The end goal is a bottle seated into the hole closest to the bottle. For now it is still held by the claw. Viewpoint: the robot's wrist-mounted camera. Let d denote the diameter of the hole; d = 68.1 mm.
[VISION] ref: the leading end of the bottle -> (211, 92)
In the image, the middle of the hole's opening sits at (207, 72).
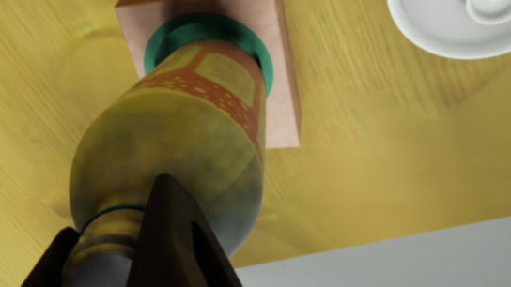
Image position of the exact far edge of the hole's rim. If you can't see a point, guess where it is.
(194, 112)
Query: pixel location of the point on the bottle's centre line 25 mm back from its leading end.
(205, 103)
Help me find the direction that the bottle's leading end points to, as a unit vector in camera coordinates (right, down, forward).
[0.10, -0.22, 0.97]
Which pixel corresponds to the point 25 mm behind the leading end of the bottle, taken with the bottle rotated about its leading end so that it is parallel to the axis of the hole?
(203, 118)
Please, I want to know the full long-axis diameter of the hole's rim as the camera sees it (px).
109
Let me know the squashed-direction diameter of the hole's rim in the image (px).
91
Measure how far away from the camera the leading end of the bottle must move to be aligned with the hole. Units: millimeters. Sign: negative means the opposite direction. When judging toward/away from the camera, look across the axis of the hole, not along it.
-0.1
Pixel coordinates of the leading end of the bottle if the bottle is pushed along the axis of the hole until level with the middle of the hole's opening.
(216, 75)
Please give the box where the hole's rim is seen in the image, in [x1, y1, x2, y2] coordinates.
[154, 23, 261, 115]
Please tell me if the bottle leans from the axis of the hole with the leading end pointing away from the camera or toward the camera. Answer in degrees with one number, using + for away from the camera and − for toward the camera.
20.7
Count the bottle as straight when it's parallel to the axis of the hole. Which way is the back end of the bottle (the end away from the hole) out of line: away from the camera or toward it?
Toward it
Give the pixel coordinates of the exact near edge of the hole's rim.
(222, 25)
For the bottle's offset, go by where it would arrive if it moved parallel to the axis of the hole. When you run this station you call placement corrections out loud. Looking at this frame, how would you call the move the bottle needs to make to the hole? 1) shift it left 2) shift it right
1
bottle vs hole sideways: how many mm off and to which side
6.0 mm, right
